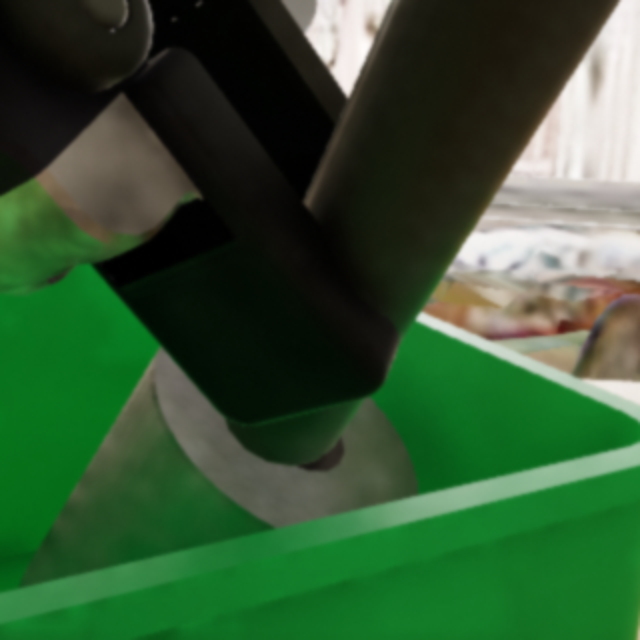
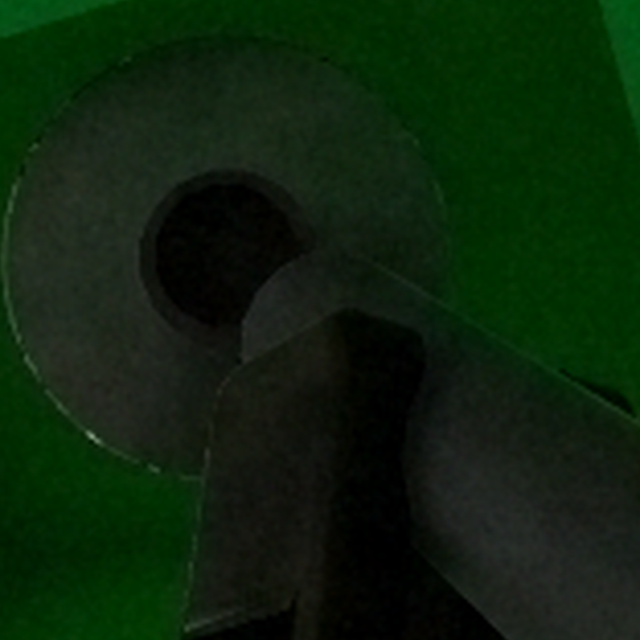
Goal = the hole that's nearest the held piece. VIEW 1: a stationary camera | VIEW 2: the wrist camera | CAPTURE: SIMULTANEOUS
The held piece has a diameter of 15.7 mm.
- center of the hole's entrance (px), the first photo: (292, 424)
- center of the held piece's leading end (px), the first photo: (279, 414)
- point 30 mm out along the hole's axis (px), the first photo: (409, 259)
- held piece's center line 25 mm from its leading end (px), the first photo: (343, 294)
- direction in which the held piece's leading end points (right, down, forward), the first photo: [-0.31, 0.65, 0.70]
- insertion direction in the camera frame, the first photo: [-0.51, 0.77, 0.39]
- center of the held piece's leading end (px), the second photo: (319, 331)
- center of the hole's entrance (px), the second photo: (228, 258)
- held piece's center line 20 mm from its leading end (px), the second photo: (413, 405)
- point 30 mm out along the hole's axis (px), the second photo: (232, 262)
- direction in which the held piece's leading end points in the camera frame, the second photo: [-0.37, -0.22, 0.90]
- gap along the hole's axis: 6.7 mm
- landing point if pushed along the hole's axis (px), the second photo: (314, 327)
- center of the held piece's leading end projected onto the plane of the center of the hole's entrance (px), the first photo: (254, 450)
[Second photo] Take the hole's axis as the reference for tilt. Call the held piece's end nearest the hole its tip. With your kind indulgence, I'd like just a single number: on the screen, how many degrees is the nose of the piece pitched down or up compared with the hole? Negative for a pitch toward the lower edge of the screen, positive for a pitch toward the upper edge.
+13°
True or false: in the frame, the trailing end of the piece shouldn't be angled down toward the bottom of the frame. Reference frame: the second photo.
True
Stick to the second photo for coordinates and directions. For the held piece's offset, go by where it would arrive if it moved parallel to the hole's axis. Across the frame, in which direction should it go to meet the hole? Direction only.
left
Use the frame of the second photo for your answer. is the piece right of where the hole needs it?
yes
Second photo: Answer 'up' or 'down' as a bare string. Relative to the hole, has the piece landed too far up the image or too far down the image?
down
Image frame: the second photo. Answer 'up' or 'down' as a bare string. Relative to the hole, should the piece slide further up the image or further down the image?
up
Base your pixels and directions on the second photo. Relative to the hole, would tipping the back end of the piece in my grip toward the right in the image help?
No
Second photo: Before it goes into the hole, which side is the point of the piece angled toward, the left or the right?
It's angled toward the left.
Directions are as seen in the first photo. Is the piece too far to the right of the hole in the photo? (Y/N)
N
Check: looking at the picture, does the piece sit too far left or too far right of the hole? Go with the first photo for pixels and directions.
Too far left
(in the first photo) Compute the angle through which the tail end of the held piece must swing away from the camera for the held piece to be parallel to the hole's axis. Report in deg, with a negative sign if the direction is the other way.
22
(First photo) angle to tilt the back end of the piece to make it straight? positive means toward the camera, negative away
-22°
